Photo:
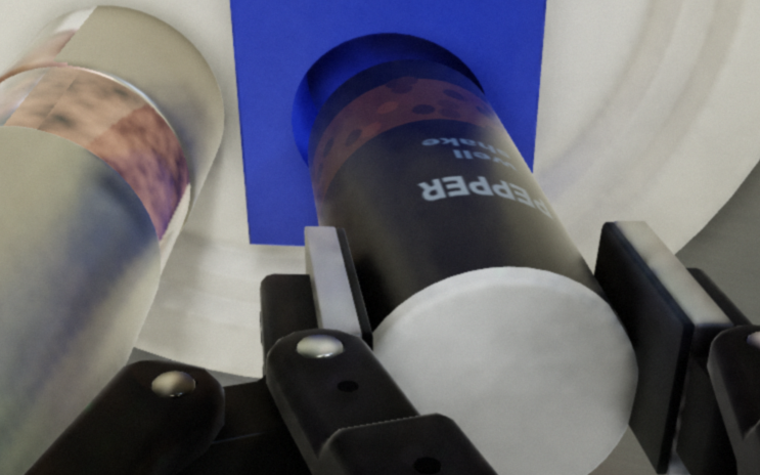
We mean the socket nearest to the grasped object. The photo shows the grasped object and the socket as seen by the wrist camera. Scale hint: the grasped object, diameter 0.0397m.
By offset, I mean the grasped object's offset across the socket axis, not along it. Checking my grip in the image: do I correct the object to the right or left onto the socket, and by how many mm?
Left, 3 mm
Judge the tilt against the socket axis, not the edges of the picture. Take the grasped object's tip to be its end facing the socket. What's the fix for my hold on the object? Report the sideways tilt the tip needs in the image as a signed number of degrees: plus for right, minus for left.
11.5°
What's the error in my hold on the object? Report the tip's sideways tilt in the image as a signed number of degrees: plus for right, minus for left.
-11.5°
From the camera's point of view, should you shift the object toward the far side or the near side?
The near side
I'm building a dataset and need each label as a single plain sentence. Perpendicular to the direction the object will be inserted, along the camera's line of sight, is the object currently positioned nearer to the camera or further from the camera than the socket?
It is positioned further from the camera.
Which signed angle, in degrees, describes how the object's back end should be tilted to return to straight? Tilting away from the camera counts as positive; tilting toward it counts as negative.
+6.8°
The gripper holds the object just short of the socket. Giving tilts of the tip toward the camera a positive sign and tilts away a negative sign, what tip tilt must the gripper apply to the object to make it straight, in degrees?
+6.8°
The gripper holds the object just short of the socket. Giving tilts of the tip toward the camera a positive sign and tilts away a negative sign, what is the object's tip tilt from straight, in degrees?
-6.8°
